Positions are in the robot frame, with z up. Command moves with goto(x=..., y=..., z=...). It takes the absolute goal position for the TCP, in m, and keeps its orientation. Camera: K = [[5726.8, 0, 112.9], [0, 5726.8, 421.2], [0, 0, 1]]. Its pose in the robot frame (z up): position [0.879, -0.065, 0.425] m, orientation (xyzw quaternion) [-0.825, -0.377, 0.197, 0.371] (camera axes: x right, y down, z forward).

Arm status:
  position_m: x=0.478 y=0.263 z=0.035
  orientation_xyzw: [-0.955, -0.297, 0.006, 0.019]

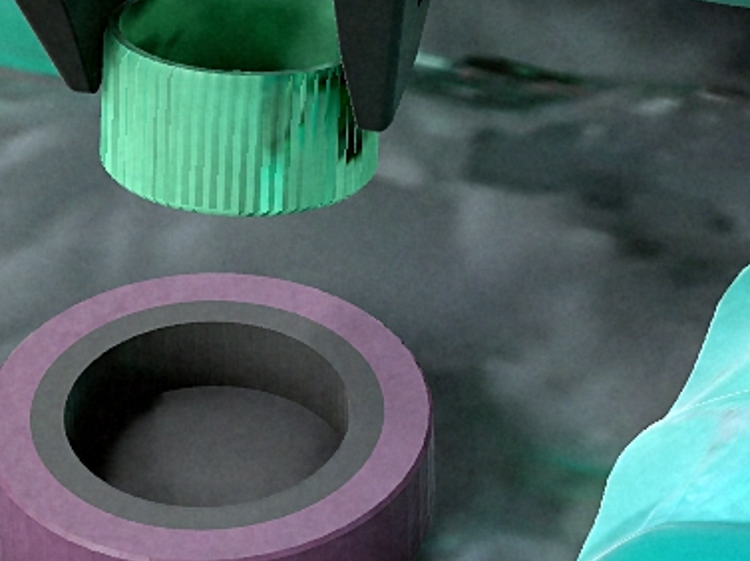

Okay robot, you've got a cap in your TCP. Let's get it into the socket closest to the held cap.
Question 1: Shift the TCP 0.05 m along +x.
goto(x=0.528, y=0.263, z=0.035)
